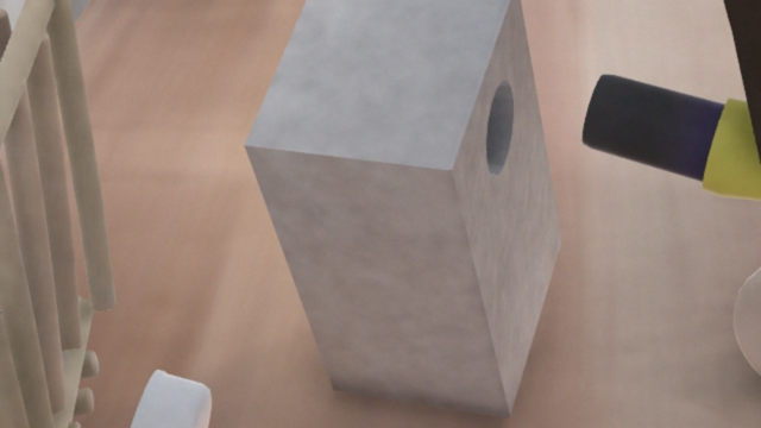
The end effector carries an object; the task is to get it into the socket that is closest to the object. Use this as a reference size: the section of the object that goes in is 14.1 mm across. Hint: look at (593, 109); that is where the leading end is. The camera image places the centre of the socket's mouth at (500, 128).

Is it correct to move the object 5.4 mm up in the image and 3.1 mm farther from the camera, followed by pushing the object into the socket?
No. That move goes the wrong way. Swing the object's back end 9 degrees up in the image and 3 degrees closer to the camera, pivoting on its leading end. Shift the object 5.4 mm down in the image and 3.1 mm farther from the camera. Then guide it straight in.
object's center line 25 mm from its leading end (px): (727, 146)
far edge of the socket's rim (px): (512, 129)
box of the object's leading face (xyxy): [581, 72, 605, 145]
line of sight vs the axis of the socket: 75 degrees
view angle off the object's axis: 81 degrees
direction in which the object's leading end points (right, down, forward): [-0.93, -0.28, 0.25]
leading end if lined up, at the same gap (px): (593, 138)
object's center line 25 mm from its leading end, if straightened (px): (731, 124)
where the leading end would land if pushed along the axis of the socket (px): (499, 98)
